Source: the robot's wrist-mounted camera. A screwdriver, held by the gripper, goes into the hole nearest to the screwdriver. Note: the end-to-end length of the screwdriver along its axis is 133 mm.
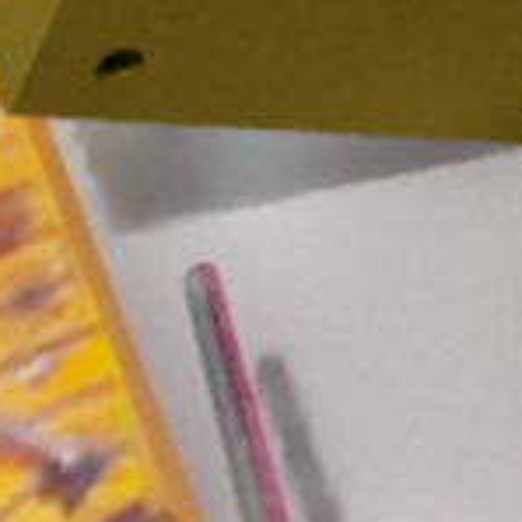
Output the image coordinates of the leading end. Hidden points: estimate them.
(199, 276)
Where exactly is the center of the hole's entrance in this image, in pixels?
(119, 66)
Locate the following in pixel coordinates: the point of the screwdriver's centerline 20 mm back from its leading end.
(240, 411)
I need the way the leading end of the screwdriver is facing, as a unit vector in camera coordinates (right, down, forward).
[-0.09, -0.47, 0.88]
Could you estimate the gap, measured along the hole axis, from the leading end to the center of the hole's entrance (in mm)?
23
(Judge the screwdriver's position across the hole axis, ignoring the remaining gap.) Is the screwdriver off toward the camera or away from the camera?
away from the camera
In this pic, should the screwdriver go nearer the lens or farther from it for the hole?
Nearer
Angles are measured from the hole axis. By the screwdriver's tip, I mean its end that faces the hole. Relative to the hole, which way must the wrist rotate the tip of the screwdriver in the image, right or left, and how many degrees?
Left, 3 degrees
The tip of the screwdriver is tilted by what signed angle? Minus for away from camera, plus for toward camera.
-16°
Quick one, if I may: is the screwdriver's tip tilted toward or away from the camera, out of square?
Away
